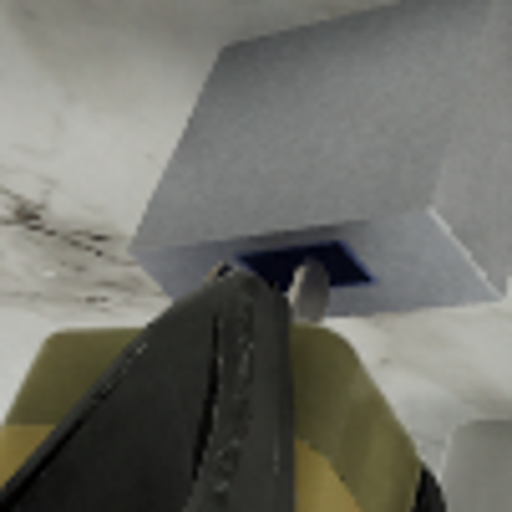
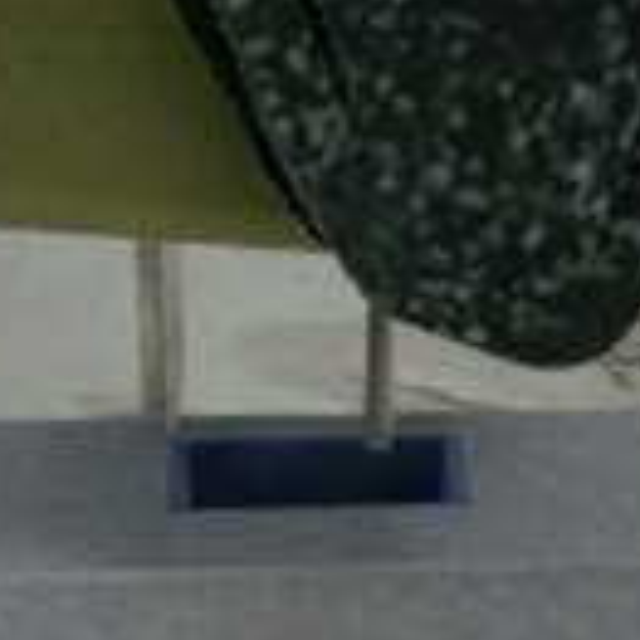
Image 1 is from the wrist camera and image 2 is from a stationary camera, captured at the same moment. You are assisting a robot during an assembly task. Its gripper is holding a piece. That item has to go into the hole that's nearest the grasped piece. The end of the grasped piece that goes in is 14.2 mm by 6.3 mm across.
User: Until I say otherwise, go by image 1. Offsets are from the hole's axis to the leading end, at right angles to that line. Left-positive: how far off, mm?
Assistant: 3.5 mm

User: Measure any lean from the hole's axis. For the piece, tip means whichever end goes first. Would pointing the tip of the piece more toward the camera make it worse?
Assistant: No

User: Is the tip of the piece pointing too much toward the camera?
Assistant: No

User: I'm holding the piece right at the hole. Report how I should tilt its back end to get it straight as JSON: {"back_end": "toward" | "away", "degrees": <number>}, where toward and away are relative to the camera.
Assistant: {"back_end": "away", "degrees": 2}

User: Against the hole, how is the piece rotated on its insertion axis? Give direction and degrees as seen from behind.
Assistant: Clockwise 8°

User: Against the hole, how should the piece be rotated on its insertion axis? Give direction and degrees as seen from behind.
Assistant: Anticlockwise 8°
